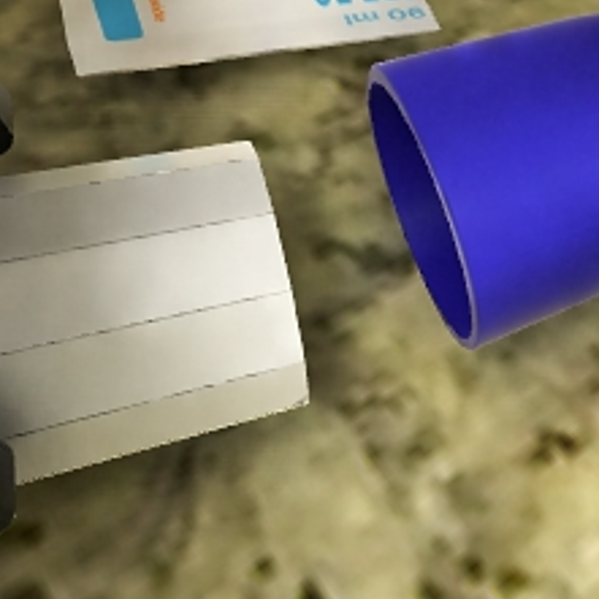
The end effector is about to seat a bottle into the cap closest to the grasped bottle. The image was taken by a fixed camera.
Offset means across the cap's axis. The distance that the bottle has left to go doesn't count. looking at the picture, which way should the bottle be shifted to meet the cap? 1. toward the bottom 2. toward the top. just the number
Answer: 2

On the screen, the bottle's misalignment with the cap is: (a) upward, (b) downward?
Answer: (b) downward

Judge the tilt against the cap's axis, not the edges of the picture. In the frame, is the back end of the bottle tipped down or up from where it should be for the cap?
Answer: up

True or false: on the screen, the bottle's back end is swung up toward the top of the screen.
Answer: True

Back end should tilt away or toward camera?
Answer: away

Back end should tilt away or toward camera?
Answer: away

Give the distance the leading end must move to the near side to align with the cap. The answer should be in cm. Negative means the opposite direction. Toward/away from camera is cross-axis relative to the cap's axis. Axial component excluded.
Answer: 0.30
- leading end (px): (278, 274)
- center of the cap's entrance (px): (419, 213)
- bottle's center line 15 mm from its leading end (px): (136, 305)
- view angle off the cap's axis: 80.6 deg
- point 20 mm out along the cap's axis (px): (252, 268)
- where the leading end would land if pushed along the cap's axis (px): (419, 226)
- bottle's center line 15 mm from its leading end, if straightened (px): (141, 320)
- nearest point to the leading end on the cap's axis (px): (273, 261)
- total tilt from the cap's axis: 7.5 deg
